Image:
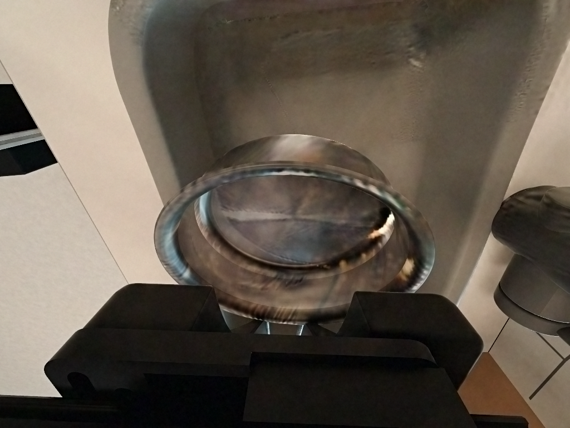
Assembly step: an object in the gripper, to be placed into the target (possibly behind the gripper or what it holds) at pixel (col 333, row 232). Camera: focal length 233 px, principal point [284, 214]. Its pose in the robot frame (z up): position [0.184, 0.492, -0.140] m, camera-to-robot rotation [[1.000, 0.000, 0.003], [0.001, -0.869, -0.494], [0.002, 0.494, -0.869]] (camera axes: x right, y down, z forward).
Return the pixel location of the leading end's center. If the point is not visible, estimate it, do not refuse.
[292, 217]

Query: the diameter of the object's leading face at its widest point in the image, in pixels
180 px

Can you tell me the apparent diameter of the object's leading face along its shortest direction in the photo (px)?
130 px

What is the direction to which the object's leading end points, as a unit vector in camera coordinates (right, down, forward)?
[0.09, -0.70, 0.71]

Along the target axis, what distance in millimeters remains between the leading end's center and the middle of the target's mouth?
16.4 mm

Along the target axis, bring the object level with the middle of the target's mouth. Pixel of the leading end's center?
[291, 202]

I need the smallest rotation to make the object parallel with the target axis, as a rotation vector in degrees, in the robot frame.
[-15, 5, 0]

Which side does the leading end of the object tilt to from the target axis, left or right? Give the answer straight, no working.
Right

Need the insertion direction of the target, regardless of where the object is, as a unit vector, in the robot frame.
[0.00, 0.00, -1.00]

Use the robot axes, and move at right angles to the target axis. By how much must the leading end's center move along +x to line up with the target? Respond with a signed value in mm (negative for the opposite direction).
+24.0

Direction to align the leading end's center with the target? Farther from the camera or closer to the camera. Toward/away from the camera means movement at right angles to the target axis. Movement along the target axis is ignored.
Farther

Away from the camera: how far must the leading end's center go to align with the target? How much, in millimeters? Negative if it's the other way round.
+24.6

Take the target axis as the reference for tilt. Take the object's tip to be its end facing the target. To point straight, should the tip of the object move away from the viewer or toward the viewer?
away

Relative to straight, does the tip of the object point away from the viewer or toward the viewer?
toward

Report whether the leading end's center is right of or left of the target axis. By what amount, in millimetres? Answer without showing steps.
Left, 18.7 mm
